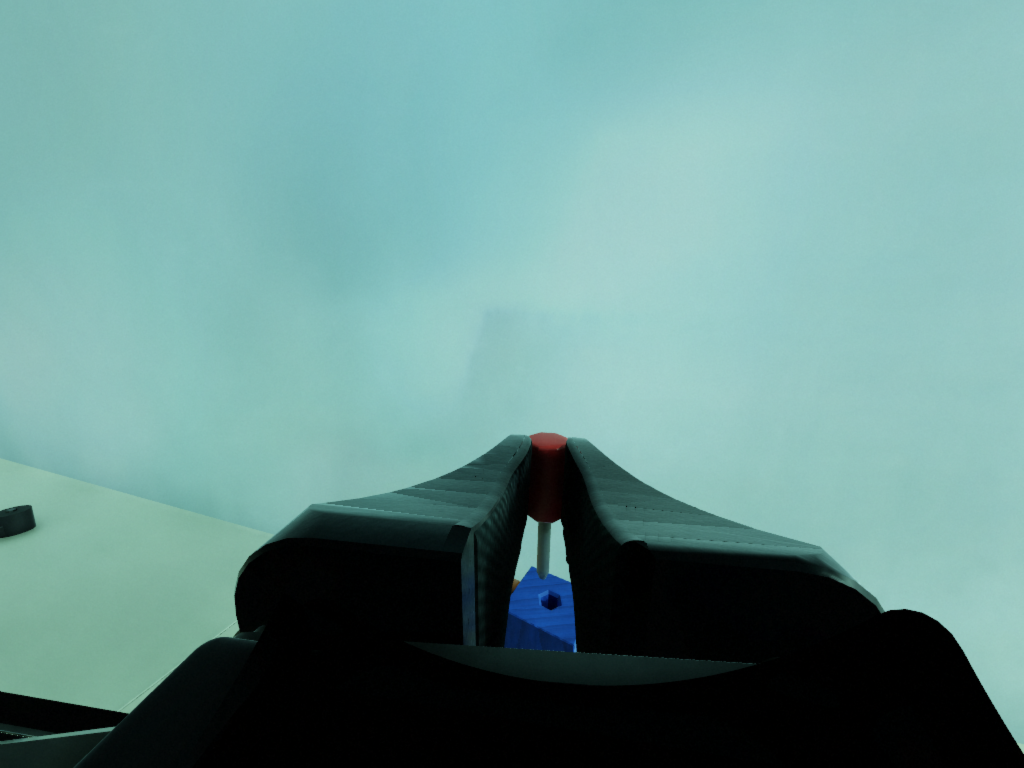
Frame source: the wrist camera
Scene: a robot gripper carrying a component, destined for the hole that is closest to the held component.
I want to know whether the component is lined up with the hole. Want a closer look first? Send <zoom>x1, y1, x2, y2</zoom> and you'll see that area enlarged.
<zoom>440, 490, 620, 670</zoom>
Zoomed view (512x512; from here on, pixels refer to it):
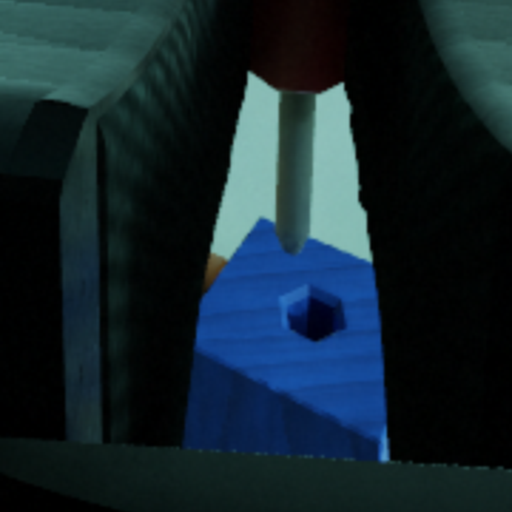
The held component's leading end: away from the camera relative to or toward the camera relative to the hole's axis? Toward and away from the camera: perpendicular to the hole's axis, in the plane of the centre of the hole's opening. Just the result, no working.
away
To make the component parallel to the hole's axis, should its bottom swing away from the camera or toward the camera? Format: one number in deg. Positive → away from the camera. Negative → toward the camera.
-2
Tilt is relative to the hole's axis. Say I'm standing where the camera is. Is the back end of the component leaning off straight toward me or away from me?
Toward
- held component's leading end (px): (291, 249)
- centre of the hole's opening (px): (313, 312)
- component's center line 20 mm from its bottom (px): (297, 94)
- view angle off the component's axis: 48°
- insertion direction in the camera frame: [-0.03, 0.99, 0.16]
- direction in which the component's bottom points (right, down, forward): [-0.01, 0.98, 0.20]
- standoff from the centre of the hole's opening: 6.4 mm
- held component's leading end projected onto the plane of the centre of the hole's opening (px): (289, 297)
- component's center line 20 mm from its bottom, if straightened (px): (299, 89)
